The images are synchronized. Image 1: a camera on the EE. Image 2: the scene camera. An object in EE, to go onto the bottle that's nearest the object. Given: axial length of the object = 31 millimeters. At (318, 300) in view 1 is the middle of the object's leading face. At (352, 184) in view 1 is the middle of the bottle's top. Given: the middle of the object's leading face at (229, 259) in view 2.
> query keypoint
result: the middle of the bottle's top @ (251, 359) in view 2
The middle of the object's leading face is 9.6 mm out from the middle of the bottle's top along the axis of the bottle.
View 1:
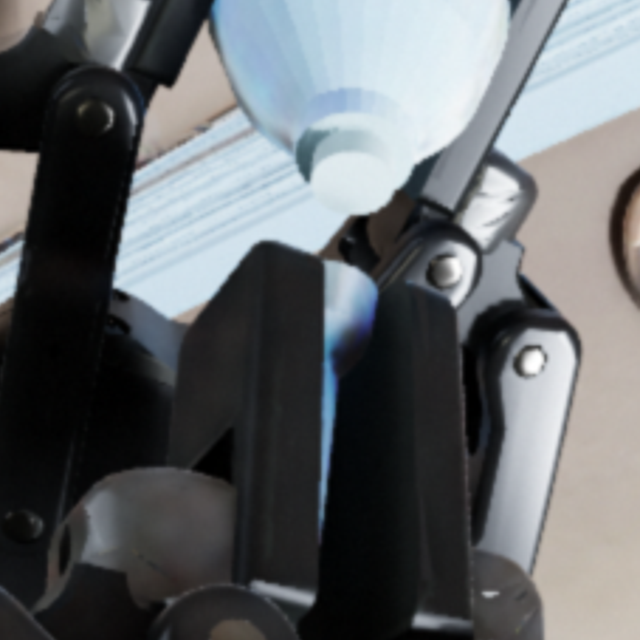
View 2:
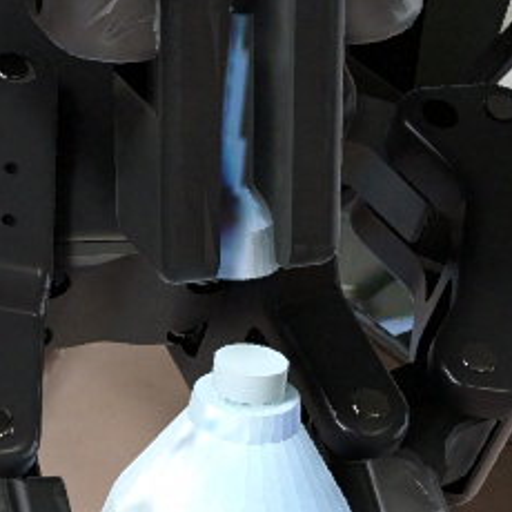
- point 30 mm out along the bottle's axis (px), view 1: (339, 405)
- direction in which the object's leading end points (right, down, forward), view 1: [0.09, -0.76, 0.64]
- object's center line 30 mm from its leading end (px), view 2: (243, 23)
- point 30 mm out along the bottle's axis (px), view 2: (281, 129)
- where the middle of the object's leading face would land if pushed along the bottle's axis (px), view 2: (220, 330)
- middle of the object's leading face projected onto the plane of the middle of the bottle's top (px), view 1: (323, 238)

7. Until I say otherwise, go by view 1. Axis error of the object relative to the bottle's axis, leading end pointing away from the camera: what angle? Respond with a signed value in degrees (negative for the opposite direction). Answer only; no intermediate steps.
-3.8

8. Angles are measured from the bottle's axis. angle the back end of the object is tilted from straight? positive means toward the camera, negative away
-3.8°

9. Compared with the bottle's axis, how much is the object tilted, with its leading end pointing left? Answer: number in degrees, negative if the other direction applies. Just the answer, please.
1.0

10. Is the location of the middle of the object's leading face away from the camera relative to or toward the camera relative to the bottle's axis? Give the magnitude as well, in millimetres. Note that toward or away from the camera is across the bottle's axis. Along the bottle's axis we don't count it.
away, 8.2 mm

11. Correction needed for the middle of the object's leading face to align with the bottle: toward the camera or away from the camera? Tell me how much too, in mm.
toward, 8.2 mm

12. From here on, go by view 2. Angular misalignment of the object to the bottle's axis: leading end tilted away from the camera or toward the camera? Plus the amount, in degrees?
toward, 1.7°

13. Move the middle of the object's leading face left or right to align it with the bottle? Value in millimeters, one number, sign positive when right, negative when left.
4.3

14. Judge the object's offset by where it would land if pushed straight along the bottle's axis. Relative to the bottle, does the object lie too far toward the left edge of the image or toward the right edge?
It lies too far toward the left edge.

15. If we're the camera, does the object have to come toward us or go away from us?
toward us

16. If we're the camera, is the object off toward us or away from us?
away from us
